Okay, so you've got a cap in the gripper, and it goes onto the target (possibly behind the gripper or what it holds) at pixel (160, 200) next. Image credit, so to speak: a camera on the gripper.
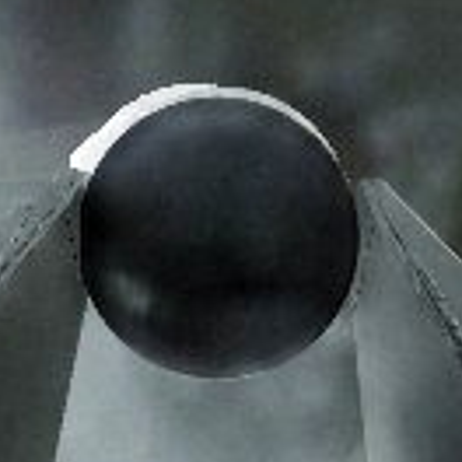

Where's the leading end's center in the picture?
x=222, y=214
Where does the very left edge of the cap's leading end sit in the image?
x=94, y=217
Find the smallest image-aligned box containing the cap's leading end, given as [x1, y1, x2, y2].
[95, 88, 348, 342]
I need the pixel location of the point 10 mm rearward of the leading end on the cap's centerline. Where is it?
x=219, y=227
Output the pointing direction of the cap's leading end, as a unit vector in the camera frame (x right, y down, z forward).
[0.01, 0.02, 1.00]
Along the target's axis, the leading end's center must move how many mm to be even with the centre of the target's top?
Unclear when looking along the axis: about 0 to 16 mm. A side view would settle it.
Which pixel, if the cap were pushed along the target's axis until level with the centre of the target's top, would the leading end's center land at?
x=228, y=214
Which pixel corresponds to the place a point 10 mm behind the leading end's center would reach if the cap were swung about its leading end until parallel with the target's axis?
x=210, y=215
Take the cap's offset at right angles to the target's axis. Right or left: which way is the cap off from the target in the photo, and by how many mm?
Right, 10 mm
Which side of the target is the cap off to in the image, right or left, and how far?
Right, 10 mm
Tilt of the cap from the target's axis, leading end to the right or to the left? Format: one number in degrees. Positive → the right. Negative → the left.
-7
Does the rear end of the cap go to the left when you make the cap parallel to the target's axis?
Yes
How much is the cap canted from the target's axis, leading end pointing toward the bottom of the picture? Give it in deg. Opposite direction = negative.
-9
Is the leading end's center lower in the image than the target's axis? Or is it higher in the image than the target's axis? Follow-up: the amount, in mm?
2 mm lower
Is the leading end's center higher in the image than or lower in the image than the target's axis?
Lower
